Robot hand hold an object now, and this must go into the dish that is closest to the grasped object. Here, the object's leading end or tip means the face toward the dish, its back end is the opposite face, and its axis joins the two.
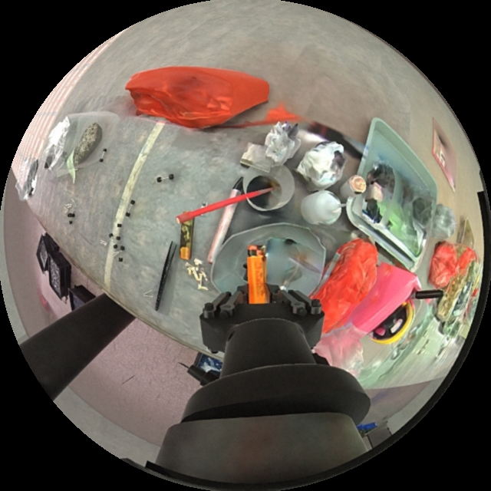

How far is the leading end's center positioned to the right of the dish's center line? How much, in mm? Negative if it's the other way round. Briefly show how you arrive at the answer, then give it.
Leading end at (256, 274), dish at (270, 269)
Gap along the axis ≈ 9.3 mm
Pushed straight in, it lands at (256, 272)
Its miss has a component of 14.1 px to the left
Scale that way ≈ 0.72 px/mm
Offset = 14.1 / 0.72 = 19.6 mm
Answer: -19.6
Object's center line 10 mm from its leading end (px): (257, 277)
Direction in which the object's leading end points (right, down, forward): [0.03, -0.15, 0.99]
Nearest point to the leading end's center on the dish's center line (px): (271, 271)
